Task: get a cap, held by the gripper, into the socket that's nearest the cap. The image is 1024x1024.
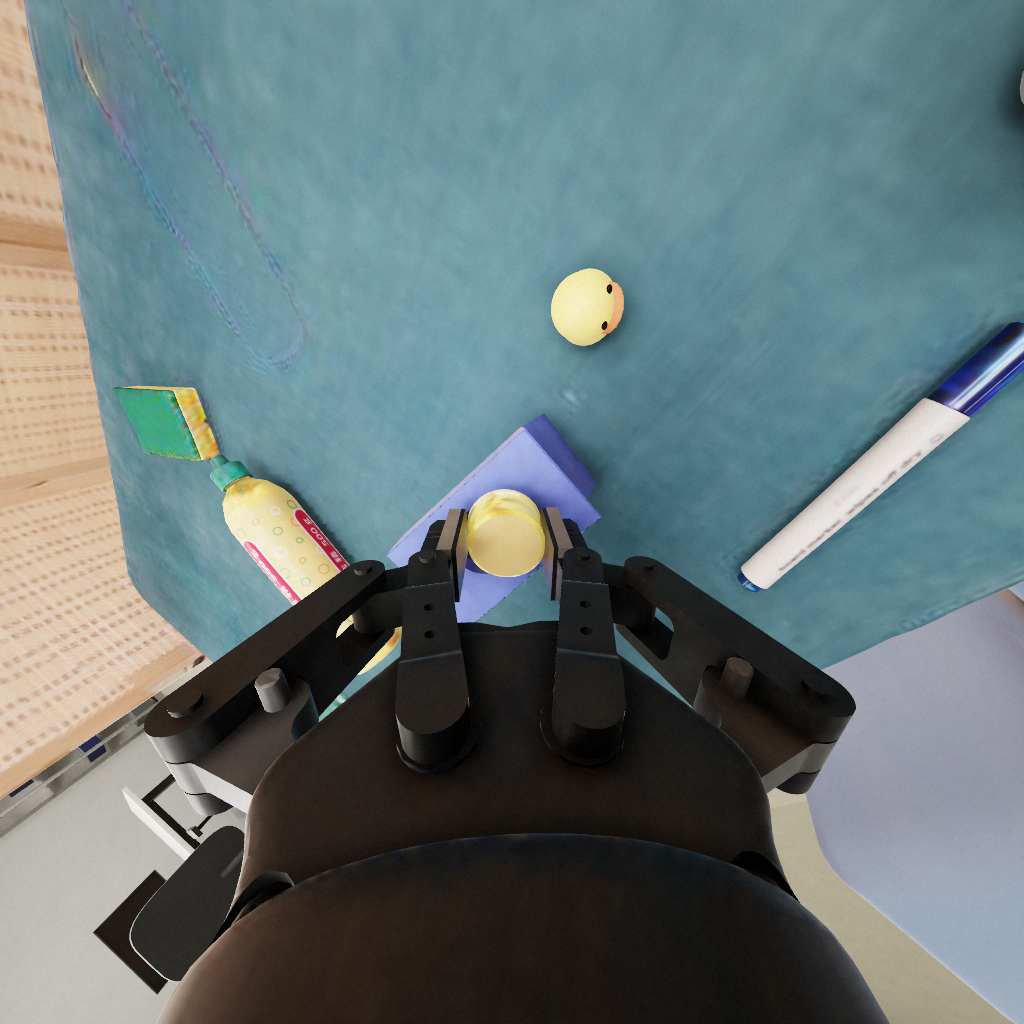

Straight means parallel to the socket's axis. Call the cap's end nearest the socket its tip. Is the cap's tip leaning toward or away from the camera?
It's leaning toward the camera.
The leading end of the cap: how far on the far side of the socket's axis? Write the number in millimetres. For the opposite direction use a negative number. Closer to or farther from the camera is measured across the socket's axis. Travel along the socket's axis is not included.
-12.4
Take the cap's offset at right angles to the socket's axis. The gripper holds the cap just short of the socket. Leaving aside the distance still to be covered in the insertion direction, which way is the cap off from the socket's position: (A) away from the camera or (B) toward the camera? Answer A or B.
B
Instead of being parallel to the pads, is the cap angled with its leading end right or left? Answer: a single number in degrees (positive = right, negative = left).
-0.5
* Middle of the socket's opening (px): (485, 541)
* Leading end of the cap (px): (504, 522)
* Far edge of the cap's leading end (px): (502, 554)
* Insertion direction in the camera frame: [-0.03, -0.24, 0.97]
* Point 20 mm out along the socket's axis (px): (483, 556)
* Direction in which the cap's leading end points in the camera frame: [-0.04, -0.40, 0.92]
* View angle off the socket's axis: 18.9 deg
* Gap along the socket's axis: 9.1 mm
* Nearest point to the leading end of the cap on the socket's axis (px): (484, 547)
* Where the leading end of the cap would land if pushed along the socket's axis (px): (504, 517)
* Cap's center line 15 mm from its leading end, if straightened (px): (504, 532)
